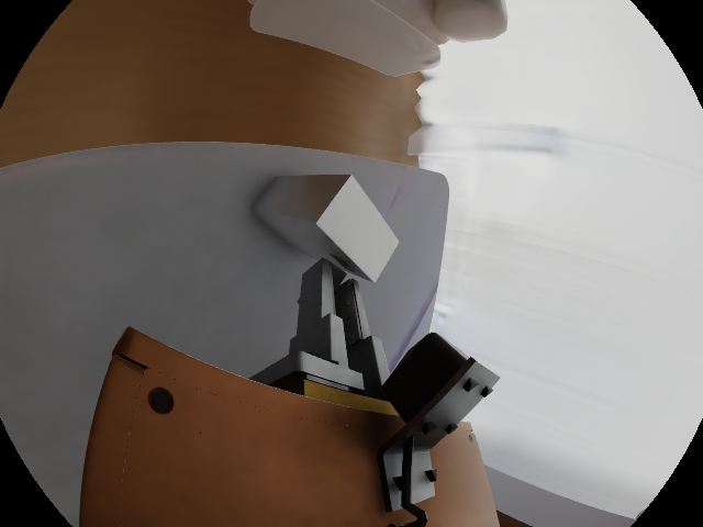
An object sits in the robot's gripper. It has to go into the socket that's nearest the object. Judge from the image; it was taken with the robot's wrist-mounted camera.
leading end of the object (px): (337, 266)
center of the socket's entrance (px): (343, 263)
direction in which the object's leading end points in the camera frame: [0.56, -0.83, 0.06]
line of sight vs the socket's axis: 78°
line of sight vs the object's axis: 89°
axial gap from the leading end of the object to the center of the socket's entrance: 3.7 mm
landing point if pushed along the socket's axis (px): (341, 261)

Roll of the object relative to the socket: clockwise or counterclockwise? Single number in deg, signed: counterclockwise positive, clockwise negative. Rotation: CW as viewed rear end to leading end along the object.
9

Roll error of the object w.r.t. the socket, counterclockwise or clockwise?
counterclockwise

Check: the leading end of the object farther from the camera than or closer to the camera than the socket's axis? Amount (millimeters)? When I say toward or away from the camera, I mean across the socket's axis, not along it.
Unclear from this view: probably between 9.0 mm closer and 4.0 mm farther. I'd look again from closer, or from another side.

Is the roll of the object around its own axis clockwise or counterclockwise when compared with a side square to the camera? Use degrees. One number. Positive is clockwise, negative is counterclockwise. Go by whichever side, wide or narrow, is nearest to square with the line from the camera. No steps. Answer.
33

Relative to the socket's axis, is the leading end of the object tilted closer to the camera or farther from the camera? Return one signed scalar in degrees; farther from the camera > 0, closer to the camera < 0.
-9
